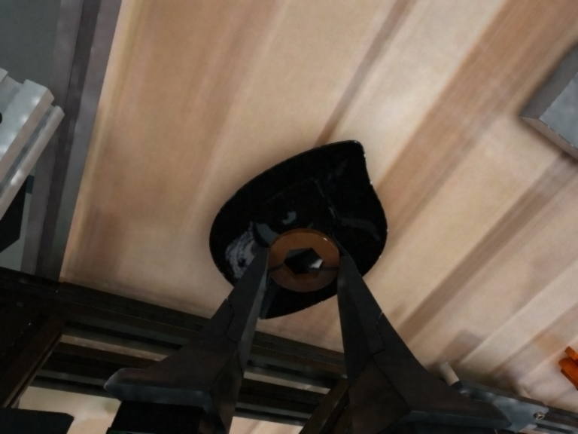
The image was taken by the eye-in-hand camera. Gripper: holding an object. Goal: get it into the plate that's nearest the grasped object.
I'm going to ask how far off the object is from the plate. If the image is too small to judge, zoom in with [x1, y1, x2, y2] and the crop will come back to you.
[140, 110, 440, 410]
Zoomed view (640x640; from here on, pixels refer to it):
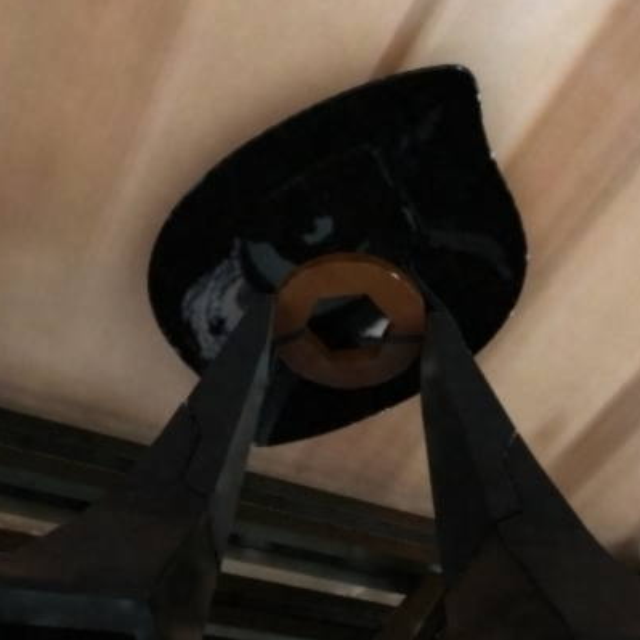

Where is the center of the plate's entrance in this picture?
(343, 286)

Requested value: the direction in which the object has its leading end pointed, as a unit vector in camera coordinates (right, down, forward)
[0.05, -0.47, 0.88]

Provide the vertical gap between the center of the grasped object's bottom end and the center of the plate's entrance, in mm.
3 mm

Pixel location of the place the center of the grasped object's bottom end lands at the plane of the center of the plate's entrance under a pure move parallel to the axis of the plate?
(345, 309)

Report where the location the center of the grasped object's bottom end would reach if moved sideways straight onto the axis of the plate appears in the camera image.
(345, 294)

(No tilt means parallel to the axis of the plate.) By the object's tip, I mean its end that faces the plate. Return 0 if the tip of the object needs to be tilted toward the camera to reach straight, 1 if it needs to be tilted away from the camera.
0

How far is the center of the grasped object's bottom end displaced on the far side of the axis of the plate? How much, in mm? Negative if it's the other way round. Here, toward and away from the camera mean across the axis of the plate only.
7

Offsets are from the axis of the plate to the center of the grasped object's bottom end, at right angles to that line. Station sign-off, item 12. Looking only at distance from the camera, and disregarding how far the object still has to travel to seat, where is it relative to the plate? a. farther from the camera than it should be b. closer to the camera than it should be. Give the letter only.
a

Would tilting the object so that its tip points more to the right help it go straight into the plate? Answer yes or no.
no
